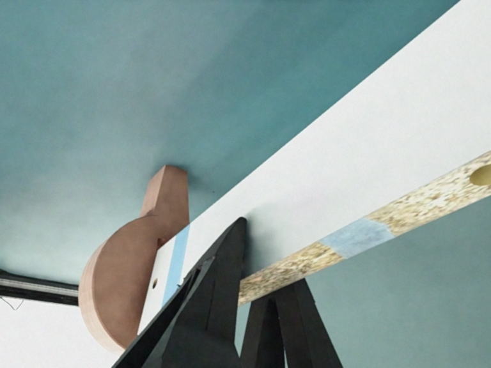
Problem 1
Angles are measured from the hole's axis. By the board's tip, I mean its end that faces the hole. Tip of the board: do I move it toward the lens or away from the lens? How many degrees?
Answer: Away from the lens, 5°

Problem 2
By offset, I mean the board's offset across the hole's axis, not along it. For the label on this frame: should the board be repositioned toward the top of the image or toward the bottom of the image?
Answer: Top

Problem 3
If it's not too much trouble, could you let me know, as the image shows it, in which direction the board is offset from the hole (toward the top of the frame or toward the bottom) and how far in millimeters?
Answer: Toward the bottom of the frame, 5.2 mm

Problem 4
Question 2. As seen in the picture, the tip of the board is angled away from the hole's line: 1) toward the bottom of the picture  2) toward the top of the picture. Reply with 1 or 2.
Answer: 1

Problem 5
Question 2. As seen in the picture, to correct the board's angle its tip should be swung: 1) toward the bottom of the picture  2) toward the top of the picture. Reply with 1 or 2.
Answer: 2

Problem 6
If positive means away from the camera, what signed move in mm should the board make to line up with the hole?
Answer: +8.9 mm

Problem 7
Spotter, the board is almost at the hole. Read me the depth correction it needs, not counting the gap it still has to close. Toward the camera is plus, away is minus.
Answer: -8.9 mm

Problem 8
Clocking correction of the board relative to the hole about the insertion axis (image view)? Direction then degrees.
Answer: CCW 10 deg

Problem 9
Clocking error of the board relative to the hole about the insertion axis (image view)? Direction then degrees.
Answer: CW 10 deg
